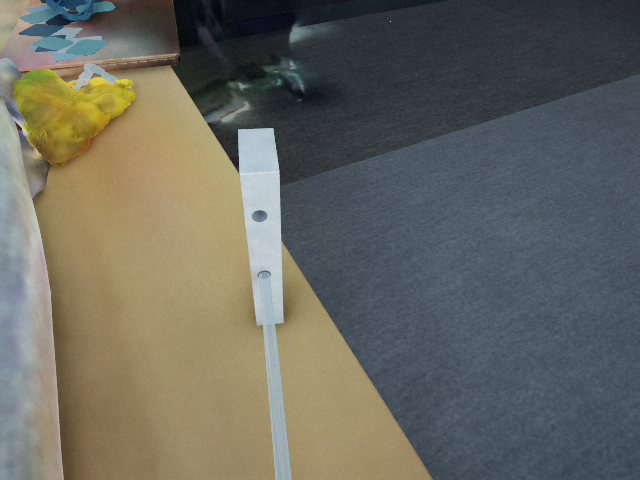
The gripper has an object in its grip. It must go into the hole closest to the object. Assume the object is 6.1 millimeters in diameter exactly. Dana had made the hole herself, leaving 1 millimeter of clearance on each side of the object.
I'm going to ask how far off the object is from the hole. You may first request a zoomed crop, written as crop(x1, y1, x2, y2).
crop(220, 240, 320, 340)
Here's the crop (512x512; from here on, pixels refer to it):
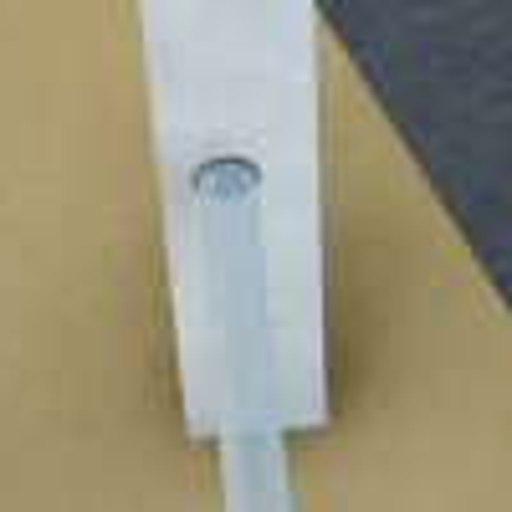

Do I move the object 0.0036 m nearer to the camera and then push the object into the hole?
No. That move goes the wrong way. Shift the object 0.0036 m further from the camera. Then slide it straight in.
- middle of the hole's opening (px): (226, 179)
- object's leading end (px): (227, 183)
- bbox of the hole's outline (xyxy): [189, 155, 262, 202]
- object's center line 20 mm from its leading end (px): (241, 330)
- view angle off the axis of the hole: 51 degrees
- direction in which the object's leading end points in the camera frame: [-0.16, -0.70, 0.69]
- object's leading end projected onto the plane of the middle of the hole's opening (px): (225, 158)
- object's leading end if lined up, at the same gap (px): (228, 204)
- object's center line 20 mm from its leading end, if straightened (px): (239, 333)
